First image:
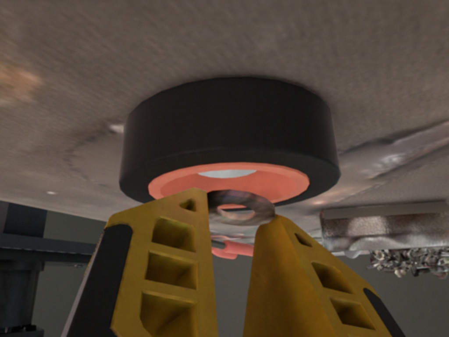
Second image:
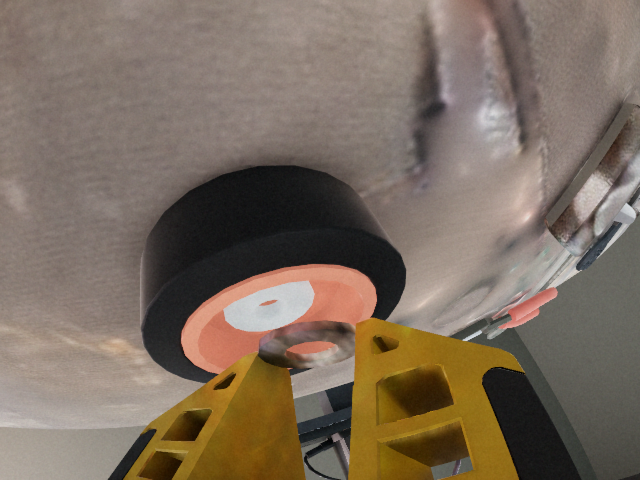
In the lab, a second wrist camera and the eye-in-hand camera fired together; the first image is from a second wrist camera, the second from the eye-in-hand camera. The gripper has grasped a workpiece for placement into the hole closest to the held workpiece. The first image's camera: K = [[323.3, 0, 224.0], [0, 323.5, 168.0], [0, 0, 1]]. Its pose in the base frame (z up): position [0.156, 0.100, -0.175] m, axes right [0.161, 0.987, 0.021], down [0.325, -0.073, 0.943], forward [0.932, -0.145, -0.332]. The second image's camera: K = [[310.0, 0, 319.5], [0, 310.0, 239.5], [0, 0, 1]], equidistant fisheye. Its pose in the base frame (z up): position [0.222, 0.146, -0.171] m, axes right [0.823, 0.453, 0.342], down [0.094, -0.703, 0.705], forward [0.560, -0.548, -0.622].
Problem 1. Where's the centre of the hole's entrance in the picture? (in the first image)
[227, 191]

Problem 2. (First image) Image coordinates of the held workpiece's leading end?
[236, 206]

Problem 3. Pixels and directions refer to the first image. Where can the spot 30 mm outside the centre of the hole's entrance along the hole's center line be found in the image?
[229, 288]

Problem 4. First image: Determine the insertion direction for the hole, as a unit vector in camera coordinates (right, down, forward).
[-0.02, -0.94, 0.33]

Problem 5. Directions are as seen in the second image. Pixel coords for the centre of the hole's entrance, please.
[283, 336]

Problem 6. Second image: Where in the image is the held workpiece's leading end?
[310, 344]

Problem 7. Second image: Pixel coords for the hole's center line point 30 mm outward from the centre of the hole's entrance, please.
[326, 451]

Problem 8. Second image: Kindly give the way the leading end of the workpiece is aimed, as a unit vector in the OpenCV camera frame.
[-0.12, -0.75, 0.65]

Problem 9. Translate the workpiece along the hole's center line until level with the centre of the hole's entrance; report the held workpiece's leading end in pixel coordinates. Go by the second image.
[305, 330]

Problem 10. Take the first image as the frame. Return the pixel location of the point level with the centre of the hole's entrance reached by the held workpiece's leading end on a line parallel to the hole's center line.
[235, 195]

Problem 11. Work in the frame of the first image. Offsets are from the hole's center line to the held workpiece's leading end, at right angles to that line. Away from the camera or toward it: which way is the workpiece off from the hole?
away

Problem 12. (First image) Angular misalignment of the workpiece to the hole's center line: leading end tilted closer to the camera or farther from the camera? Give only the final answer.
farther

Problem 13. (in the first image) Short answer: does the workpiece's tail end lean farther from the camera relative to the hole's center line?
no
